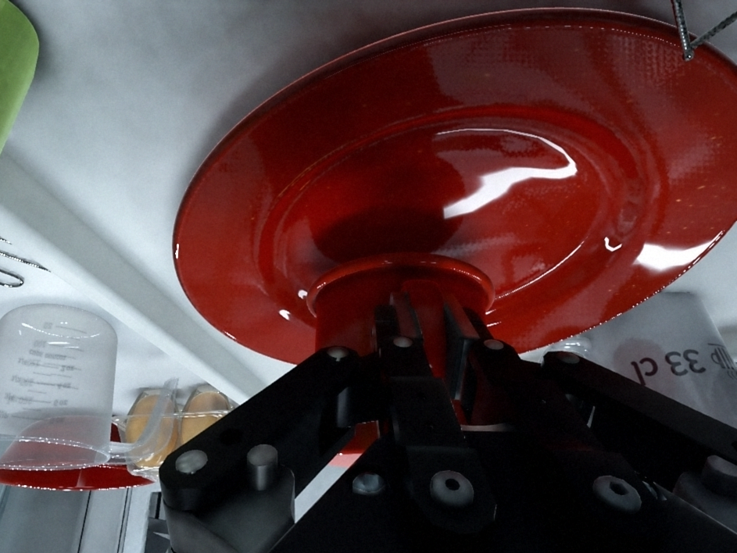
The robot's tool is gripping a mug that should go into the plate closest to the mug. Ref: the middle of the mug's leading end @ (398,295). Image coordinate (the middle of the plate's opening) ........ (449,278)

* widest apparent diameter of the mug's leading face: 183 px
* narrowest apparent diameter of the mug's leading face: 77 px
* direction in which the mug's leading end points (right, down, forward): [0.03, -0.91, 0.41]
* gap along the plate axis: 5.3 mm
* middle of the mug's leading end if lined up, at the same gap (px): (451,288)
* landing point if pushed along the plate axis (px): (397,286)
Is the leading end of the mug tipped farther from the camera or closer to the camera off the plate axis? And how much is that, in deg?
4° closer
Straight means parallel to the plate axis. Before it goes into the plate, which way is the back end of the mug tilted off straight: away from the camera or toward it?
The back end is tilted 4° away from the camera.
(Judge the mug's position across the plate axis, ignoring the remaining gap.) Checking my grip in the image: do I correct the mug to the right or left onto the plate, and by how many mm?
Right, 26.2 mm
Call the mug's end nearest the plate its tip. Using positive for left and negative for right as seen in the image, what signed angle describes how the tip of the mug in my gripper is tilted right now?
-6°
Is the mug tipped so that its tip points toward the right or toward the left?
Its tip points toward the right.
